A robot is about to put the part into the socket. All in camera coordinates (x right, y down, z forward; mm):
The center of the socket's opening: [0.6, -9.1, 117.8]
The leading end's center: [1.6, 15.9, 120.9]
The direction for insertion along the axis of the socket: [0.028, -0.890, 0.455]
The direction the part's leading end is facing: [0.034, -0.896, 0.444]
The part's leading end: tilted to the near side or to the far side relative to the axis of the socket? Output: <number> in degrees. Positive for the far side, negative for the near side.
-0.7

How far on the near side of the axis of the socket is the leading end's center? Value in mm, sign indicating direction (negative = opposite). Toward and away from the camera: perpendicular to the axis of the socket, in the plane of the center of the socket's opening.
-14.1

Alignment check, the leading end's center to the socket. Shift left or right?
Left

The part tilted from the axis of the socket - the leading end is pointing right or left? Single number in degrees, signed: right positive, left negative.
0.4
